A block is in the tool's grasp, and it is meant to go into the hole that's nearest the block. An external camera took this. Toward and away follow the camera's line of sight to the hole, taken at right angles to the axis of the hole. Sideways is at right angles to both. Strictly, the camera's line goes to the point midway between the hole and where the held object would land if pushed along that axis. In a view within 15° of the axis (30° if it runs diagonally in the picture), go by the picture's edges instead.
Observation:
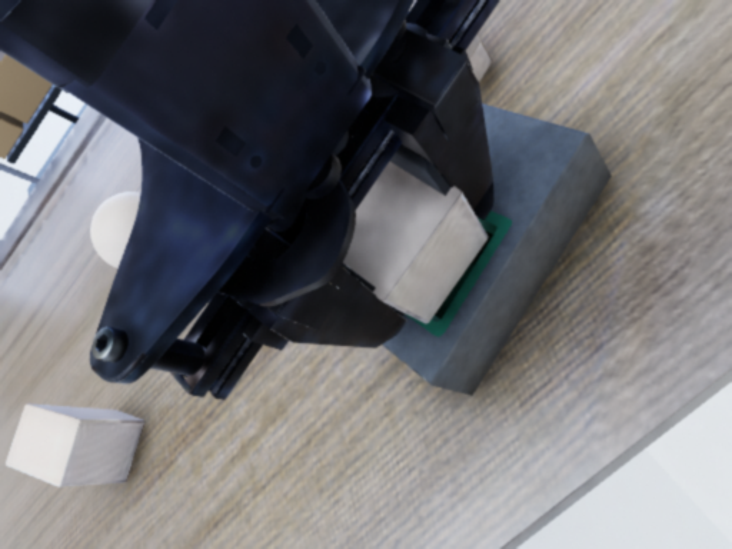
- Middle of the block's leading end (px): x=417, y=255
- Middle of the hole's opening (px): x=429, y=253
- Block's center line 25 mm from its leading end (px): x=385, y=223
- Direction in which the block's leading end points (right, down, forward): [0.40, 0.28, 0.87]
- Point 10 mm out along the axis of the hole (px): x=411, y=242
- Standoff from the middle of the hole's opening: 6.0 mm
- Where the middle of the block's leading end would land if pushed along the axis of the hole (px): x=428, y=262
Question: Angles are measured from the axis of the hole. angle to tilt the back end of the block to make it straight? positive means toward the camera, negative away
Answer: -11°
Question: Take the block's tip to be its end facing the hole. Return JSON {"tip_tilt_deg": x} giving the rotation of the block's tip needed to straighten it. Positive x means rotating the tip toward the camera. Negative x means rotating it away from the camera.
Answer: {"tip_tilt_deg": 11}
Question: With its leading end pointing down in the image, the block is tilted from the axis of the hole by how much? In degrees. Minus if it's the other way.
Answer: +6
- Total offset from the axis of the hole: 2.7 mm
